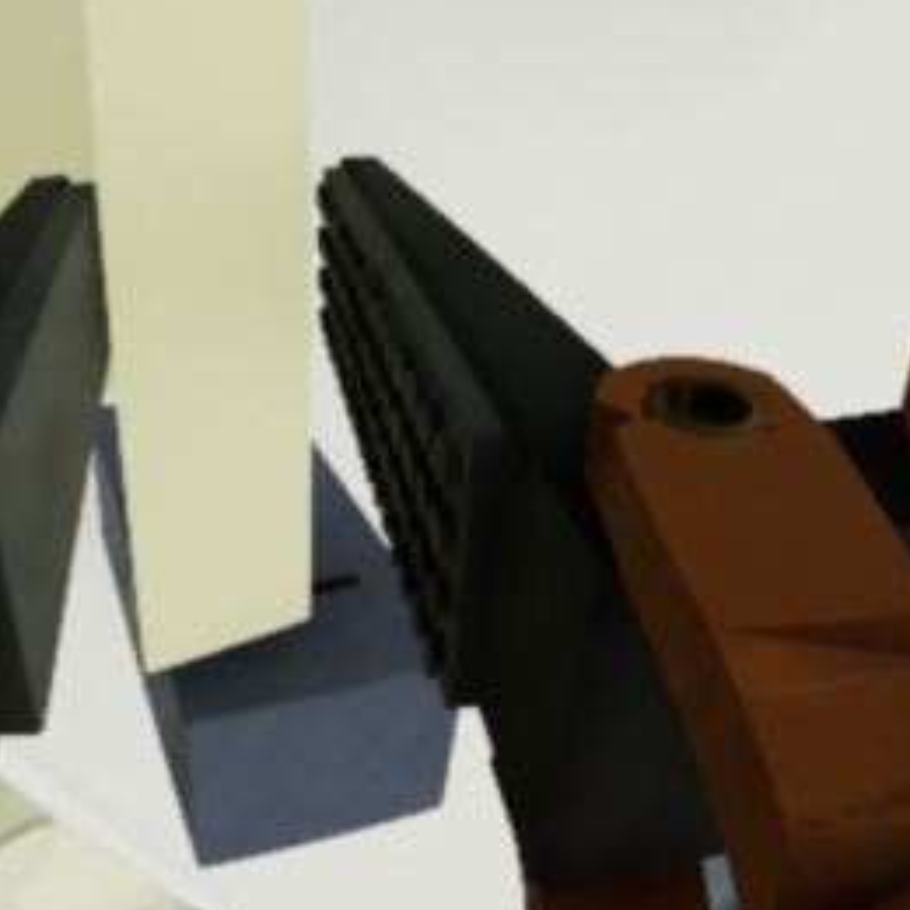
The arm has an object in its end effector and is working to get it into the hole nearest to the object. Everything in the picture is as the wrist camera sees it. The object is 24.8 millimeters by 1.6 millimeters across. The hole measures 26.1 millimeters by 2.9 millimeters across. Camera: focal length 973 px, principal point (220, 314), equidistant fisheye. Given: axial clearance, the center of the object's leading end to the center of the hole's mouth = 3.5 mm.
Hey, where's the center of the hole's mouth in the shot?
(280, 595)

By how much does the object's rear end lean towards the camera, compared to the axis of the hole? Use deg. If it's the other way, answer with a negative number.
0

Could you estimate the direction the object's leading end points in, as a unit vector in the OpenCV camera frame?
[0.04, 0.92, 0.38]

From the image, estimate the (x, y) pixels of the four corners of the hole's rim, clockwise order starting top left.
(195, 605), (356, 573), (362, 584), (199, 617)

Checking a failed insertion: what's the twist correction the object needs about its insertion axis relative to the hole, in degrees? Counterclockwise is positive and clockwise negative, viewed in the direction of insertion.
-11°

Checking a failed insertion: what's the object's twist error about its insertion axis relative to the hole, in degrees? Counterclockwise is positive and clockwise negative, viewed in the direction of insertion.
11°

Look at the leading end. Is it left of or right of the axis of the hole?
Left

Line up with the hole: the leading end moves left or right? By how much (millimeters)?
Right, 7.5 mm

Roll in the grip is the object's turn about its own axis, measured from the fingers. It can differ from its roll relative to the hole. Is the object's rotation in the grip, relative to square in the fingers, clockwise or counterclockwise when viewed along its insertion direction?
Counterclockwise

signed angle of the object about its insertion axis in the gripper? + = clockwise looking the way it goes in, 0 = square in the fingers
-24°

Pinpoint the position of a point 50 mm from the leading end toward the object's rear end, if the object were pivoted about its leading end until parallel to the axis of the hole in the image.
(217, 312)

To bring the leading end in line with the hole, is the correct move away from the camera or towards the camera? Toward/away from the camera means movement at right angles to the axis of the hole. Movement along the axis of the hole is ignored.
Away

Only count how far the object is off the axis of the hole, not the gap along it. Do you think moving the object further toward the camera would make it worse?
Yes

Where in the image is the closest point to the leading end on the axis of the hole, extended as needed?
(280, 578)

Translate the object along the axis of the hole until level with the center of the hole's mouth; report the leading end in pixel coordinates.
(229, 662)

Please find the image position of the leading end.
(229, 644)

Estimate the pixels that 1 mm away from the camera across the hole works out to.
4.1

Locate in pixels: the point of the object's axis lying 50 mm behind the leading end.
(214, 311)

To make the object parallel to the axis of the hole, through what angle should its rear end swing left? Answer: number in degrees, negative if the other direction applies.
-1

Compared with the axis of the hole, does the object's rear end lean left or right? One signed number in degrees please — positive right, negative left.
-1
